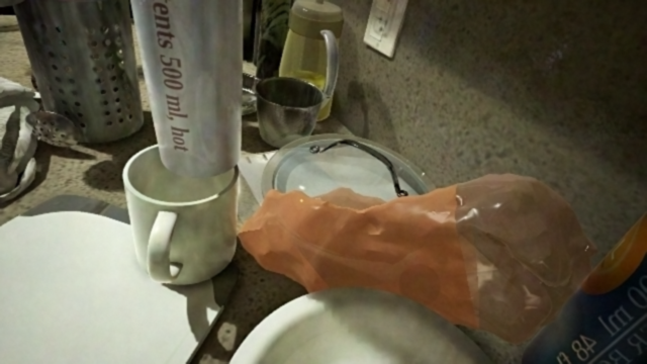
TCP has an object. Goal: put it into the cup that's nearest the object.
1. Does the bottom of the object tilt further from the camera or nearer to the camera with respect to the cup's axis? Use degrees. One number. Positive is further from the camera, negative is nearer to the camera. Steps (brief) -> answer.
If it were straight, the object would be seen about 56° from end-on
It's seen about 53° from end-on
Its tail end leans 56 - 53 = 3° nearer to the camera, so its bottom points further from the camera
=> 3

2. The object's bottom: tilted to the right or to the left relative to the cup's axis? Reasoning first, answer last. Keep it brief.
Bottom at (201, 153)
50 mm back along its center line: (197, 104)
If it were straight, that would be at (200, 103)
The difference has a component of 2.9 px to the left
At about 1.28 px/mm, that's 2.9 / 1.28 = 2.3 mm
Its tail end leans asin(2.3 / 50) = 3° that way, so its bottom points to the right
=> right

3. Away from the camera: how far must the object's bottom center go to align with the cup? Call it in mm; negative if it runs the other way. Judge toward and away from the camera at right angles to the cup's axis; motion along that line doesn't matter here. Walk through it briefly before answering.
Bottom at (201, 153), cup at (183, 169)
Gap along the axis ≈ 3.3 mm
Pushed straight in, it lands at (201, 156)
Its miss has a component of 12.8 px further from the camera
Scale that way ≈ 0.66 px/mm
Offset = 12.8 / 0.66 = 19.4 mm
=> -19.4

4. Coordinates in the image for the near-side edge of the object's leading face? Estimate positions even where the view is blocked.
(203, 178)

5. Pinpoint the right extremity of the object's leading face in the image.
(240, 151)

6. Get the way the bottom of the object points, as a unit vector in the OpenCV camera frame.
[-0.14, 0.75, 0.65]

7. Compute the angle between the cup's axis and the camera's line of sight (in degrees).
53

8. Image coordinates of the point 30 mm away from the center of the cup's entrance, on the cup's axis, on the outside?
(181, 140)
